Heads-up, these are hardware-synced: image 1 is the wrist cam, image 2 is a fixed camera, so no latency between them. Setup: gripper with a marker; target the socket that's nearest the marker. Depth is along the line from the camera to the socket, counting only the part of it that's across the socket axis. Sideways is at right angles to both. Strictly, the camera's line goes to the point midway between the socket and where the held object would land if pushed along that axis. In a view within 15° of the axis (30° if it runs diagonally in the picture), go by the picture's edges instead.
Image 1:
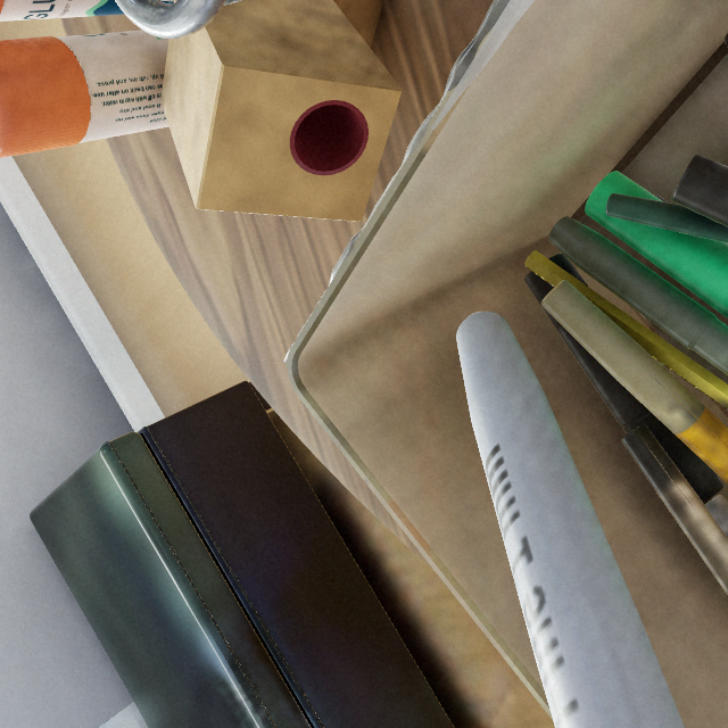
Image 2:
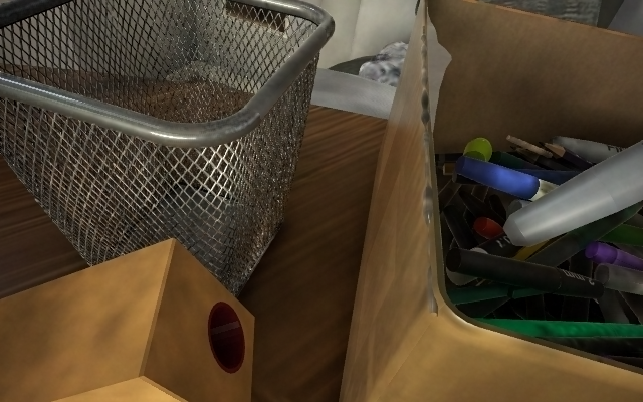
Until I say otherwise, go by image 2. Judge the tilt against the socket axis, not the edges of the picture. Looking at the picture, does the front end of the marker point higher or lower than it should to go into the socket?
lower

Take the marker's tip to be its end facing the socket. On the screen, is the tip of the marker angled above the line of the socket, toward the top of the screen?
No

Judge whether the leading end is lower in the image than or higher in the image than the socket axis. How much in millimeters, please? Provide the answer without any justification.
Higher, 4.0 mm

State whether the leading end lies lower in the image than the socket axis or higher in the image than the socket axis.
Higher

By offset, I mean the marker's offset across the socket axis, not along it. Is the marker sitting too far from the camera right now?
Yes

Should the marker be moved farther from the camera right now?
No

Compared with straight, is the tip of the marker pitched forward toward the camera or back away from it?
The tip is pitched back away from the camera.

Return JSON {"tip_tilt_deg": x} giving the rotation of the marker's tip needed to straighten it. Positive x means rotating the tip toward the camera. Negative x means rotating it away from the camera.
{"tip_tilt_deg": 10}
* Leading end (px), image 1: (479, 323)
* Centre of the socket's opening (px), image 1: (329, 138)
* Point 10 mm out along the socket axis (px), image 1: (342, 160)
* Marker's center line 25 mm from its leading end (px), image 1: (513, 423)
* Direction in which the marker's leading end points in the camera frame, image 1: [-0.09, -0.60, 0.80]
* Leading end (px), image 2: (507, 236)
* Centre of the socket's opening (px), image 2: (227, 336)
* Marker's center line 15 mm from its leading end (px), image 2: (569, 206)
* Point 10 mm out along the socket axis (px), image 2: (261, 326)
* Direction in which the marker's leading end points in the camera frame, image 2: [-0.80, 0.50, 0.32]
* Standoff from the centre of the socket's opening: 75.4 mm
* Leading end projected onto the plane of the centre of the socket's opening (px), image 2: (233, 318)
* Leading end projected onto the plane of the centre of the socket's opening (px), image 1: (345, 114)
